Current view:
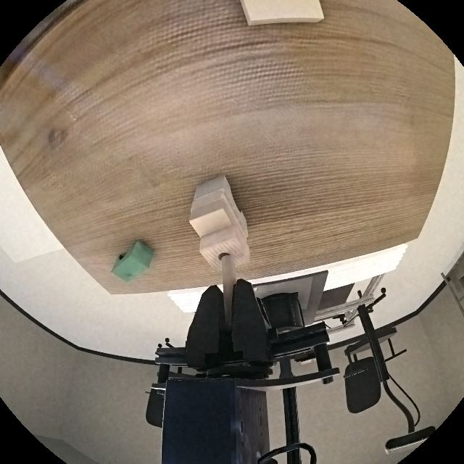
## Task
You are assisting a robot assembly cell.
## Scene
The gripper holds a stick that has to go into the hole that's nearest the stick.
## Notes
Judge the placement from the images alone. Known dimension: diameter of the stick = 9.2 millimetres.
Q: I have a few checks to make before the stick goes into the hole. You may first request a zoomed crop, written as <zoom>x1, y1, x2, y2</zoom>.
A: <zoom>170, 230, 270, 330</zoom>
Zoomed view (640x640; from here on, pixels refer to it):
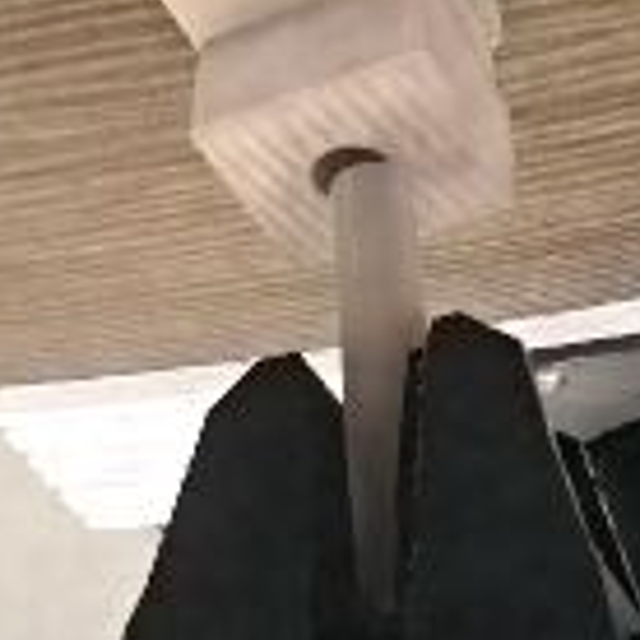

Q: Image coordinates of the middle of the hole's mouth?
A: (352, 176)

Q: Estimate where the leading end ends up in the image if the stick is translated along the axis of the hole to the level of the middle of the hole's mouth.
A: (370, 143)

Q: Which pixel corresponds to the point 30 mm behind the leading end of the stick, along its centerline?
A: (392, 430)

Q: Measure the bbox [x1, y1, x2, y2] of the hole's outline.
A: [311, 149, 392, 202]

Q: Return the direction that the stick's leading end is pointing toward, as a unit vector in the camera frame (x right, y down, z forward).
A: [-0.08, -0.74, 0.67]

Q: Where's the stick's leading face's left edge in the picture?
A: (330, 186)

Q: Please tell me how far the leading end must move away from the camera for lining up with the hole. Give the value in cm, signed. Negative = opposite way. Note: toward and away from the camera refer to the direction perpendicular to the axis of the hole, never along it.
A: 0.56

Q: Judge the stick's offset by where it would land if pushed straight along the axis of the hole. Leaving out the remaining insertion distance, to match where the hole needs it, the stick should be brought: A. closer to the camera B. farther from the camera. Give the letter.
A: B

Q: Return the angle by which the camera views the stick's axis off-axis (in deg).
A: 56 degrees

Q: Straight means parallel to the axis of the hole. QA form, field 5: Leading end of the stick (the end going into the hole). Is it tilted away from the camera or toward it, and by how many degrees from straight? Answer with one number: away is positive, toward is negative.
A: -7°

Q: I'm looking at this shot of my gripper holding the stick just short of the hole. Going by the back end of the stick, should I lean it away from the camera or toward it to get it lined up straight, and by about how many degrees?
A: Toward the camera, 7°

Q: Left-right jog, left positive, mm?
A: 2.2 mm

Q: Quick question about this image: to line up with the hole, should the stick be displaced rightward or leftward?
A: It should be displaced leftward.

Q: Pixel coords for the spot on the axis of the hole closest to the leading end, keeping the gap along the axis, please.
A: (352, 216)

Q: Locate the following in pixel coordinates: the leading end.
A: (371, 184)

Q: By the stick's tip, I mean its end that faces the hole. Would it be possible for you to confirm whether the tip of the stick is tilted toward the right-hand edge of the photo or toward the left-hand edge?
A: It is tilted toward the left-hand edge.

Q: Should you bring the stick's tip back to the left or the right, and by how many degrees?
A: The right, 3°
